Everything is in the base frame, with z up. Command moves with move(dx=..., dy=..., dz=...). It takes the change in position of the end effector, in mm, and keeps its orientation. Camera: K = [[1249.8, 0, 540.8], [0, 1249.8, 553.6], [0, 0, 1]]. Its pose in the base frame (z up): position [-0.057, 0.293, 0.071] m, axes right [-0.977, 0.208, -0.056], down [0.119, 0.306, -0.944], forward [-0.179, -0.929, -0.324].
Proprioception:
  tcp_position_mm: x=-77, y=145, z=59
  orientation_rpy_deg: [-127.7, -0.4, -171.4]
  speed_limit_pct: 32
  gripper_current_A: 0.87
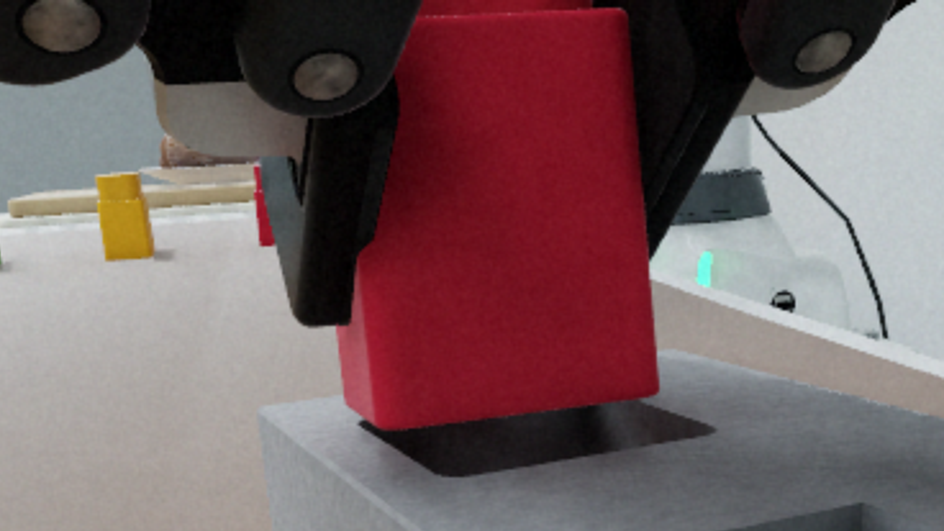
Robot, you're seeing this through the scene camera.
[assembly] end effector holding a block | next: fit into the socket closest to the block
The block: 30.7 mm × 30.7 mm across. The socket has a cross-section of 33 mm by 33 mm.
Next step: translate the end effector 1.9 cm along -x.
move(dx=-19, dy=0, dz=0)
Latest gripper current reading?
0.87 A
